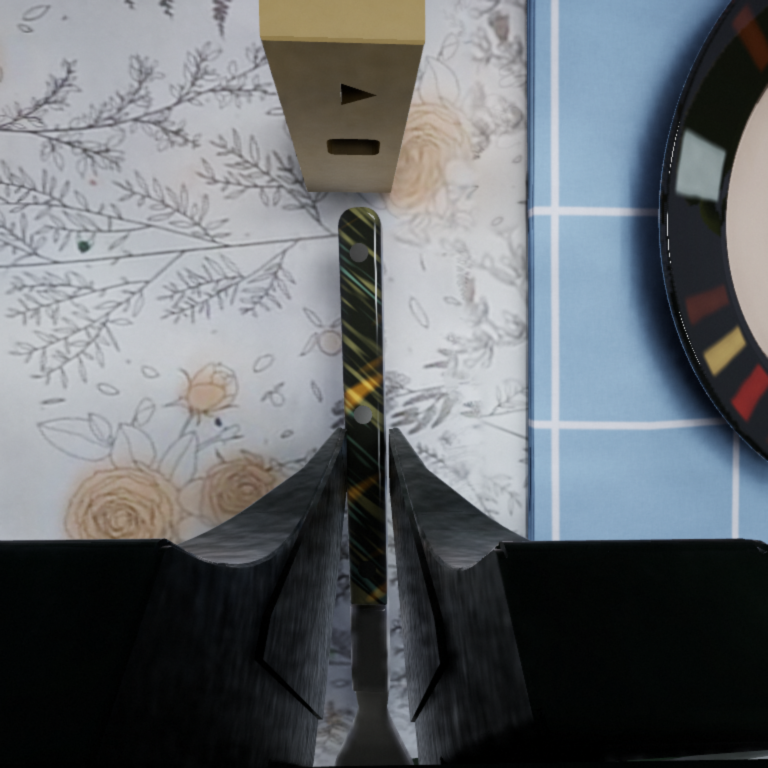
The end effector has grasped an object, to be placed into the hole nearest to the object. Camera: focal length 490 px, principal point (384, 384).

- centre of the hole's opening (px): (353, 147)
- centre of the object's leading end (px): (360, 209)
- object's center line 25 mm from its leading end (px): (362, 297)
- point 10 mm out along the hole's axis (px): (353, 183)
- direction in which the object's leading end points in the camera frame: [-0.02, -1.00, -0.07]
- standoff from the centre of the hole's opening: 17 mm
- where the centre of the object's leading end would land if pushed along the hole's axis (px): (359, 149)
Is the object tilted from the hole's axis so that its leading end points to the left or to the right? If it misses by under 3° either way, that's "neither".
neither
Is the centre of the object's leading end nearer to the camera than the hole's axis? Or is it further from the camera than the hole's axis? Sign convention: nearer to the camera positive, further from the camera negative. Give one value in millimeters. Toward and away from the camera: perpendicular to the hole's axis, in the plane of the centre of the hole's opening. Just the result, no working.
-2
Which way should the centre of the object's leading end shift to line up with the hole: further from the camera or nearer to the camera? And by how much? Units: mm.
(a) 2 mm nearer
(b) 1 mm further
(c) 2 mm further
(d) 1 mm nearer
a
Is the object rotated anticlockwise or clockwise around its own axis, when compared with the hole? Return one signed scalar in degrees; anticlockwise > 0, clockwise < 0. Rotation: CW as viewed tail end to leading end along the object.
+10
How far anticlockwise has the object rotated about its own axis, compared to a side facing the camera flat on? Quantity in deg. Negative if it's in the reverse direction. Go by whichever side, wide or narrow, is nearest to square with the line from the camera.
+9
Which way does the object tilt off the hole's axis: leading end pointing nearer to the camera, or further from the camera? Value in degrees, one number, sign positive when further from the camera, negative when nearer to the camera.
0
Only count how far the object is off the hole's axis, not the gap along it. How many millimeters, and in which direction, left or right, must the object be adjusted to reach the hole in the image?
2 mm, left
